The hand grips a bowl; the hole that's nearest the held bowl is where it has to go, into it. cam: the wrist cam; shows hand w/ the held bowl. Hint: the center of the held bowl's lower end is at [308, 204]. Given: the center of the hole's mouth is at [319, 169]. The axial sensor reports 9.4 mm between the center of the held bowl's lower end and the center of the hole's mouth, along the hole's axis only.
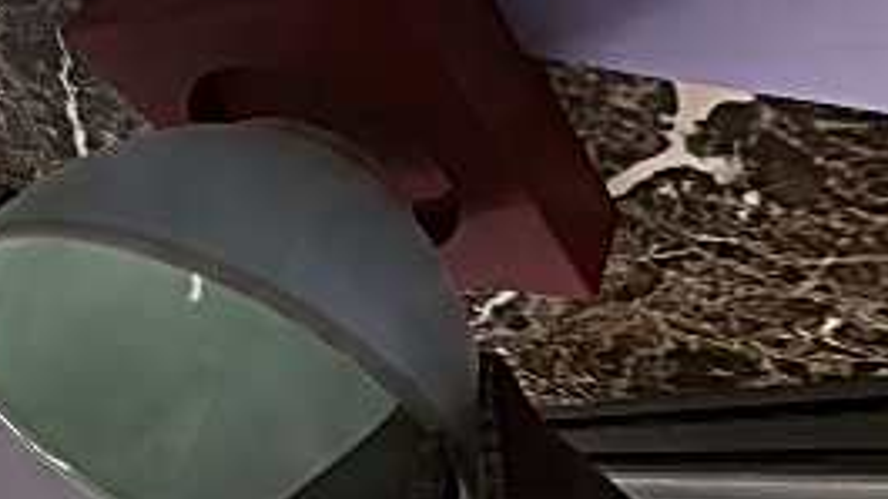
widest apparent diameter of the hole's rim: 300 px
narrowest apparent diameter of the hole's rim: 136 px
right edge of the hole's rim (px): [451, 239]
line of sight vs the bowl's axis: 54°
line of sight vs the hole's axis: 64°
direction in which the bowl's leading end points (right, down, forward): [0.30, -0.62, 0.72]
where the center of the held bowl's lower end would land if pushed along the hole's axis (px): [324, 173]
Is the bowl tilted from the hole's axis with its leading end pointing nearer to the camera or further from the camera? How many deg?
12° further
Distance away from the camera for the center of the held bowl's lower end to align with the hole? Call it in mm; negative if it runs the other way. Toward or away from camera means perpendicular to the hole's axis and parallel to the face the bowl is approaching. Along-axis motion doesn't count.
-1.0
